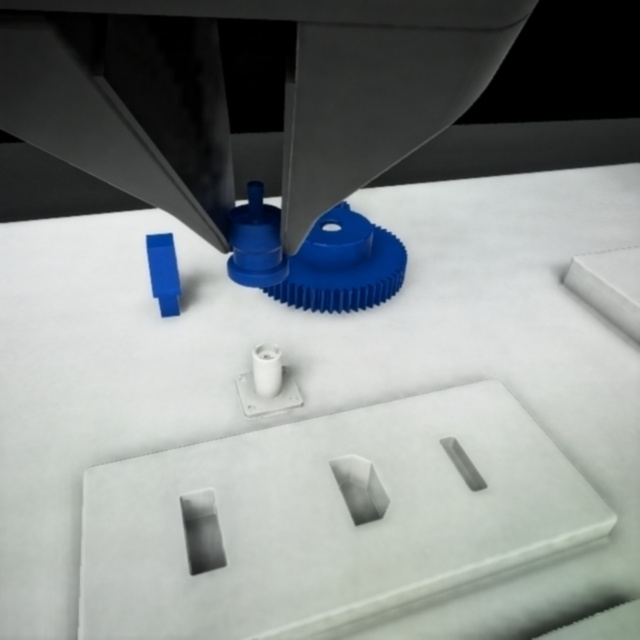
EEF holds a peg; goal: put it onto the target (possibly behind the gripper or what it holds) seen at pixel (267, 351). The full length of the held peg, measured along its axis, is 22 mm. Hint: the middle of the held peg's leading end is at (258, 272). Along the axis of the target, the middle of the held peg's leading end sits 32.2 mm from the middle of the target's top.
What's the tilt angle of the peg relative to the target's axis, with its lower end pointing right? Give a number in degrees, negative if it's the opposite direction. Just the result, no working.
0

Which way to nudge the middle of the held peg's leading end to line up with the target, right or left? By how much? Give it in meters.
0.0016 m right

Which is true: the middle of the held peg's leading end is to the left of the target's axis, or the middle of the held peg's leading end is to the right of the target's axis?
left

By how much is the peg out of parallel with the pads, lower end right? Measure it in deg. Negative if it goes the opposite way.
0

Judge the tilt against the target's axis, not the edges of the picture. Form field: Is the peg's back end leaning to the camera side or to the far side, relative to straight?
The back end leans 2° to the far side.

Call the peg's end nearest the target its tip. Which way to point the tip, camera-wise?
Away from the camera.

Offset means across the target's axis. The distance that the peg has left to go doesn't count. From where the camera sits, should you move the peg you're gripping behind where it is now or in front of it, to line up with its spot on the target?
Behind

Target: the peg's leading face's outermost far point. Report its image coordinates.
(258, 258)

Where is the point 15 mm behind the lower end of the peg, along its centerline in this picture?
(256, 212)

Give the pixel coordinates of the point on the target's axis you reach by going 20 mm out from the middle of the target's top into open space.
(265, 292)

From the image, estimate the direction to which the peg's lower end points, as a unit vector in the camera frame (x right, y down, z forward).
[-0.03, 0.82, 0.57]

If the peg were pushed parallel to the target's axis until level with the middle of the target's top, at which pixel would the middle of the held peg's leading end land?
(262, 374)
